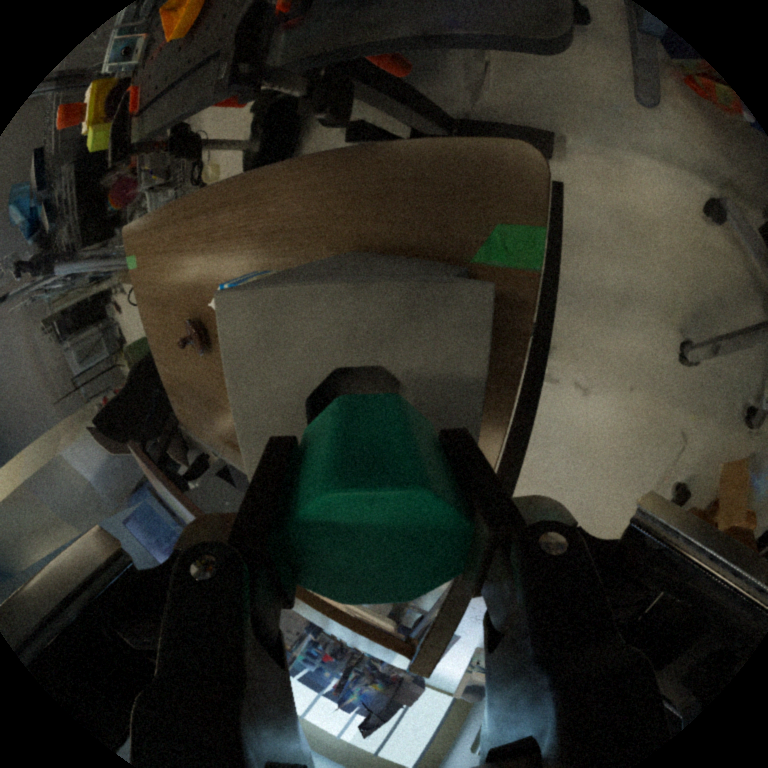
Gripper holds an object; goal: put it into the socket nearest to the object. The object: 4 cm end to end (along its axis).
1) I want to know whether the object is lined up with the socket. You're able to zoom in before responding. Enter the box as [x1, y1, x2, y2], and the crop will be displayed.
[200, 260, 520, 580]
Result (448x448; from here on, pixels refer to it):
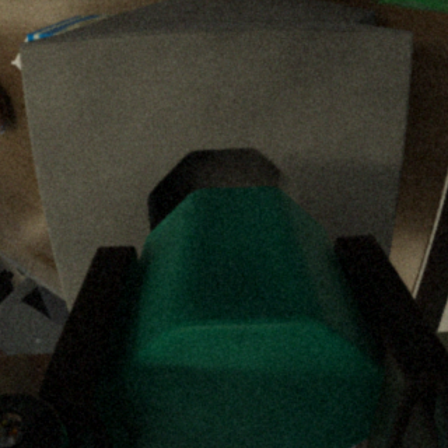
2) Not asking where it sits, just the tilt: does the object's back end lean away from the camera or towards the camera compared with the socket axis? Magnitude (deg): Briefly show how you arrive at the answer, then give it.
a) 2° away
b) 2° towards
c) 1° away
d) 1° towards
Leading end at (237, 267)
30 mm back along its center line: (244, 371)
If it were straight, that would be at (262, 372)
The difference has a component of 3.9 px towards the camera
At about 4.26 px/mm, that's 3.9 / 4.26 = 0.9 mm
Its back end leans asin(0.9 / 30) = 2° that way, so its leading end points away from the camera
Answer: b
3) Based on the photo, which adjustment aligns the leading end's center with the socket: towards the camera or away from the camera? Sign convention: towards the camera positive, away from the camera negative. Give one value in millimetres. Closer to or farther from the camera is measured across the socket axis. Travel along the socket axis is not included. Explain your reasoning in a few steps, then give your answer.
Leading end at (237, 267), socket at (224, 219)
Gap along the axis ≈ 28.7 mm
Pushed straight in, it lands at (224, 208)
Its miss has a component of 10.3 px towards the camera
Scale that way ≈ 3.32 px/mm
Offset = 10.3 / 3.32 = 3.1 mm
Answer: -3.1
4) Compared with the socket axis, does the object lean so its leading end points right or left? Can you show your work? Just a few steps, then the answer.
Leading end at (237, 267)
30 mm back along its center line: (244, 371)
If it were straight, that would be at (262, 372)
The difference has a component of 16.7 px left
At about 6.52 px/mm, that's 16.7 / 6.52 = 2.6 mm
Its back end leans asin(2.6 / 30) = 5° that way, so its leading end points right
Answer: right
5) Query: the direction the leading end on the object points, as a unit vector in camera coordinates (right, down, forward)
[-0.08, -0.35, 0.93]
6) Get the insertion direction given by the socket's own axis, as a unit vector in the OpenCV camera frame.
[-0.16, -0.36, 0.92]
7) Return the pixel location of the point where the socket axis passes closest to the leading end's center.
(237, 280)
